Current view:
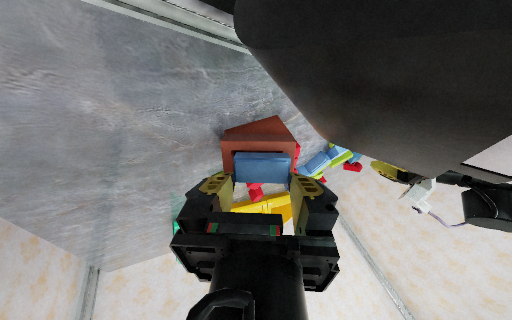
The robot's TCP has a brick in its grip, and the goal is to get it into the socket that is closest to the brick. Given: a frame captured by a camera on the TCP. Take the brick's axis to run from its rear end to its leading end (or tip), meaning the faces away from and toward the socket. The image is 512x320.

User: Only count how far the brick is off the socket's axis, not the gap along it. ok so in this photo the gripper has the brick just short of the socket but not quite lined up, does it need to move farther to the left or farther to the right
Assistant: farther to the left

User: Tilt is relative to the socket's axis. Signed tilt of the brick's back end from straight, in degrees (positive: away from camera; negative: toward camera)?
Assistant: -4°
